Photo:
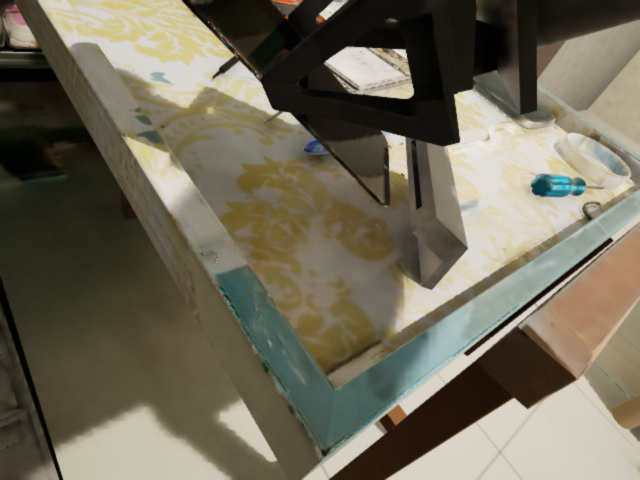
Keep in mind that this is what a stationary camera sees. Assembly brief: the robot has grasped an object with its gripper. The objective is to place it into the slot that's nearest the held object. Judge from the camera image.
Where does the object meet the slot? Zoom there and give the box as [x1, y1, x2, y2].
[160, 0, 510, 350]
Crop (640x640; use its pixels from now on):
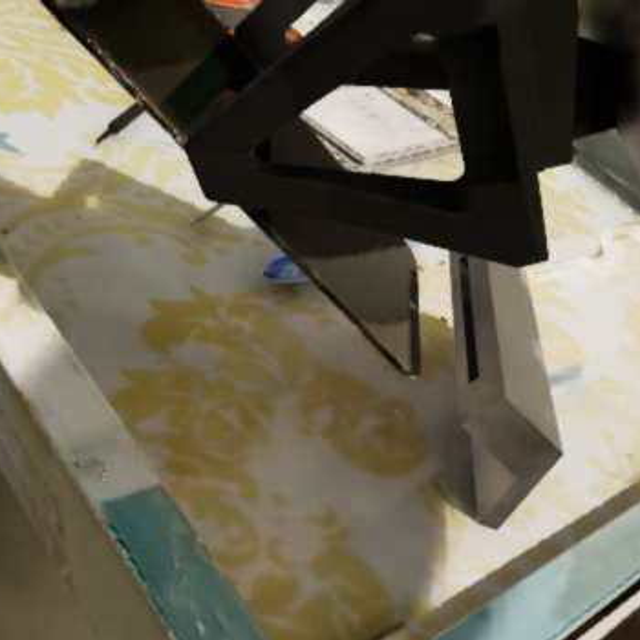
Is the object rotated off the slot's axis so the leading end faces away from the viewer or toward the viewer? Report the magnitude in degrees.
2.9° away
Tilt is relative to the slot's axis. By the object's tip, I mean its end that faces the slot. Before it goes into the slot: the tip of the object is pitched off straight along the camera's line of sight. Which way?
Away from the lens
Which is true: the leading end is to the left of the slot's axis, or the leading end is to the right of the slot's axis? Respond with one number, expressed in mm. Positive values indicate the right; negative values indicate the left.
-12.3
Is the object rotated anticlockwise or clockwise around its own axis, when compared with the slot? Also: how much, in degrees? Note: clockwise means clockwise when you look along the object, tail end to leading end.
0.0°
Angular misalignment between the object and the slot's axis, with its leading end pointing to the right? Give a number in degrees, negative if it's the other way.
-3.0
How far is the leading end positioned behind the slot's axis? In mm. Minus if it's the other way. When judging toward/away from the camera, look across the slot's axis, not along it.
-12.6
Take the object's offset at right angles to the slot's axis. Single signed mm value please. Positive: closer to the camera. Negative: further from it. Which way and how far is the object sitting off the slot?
12.6
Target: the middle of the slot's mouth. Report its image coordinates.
(467, 312)
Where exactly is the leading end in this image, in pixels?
(417, 316)
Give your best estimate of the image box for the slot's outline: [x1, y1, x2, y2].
[458, 253, 479, 383]
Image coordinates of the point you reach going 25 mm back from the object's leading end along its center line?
(369, 262)
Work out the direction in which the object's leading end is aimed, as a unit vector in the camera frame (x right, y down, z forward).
[0.66, 0.58, 0.47]
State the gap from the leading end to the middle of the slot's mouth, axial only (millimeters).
18.0
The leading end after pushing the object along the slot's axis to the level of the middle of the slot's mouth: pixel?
(453, 351)
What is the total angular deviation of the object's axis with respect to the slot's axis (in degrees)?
4.2
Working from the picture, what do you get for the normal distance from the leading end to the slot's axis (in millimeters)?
17.6
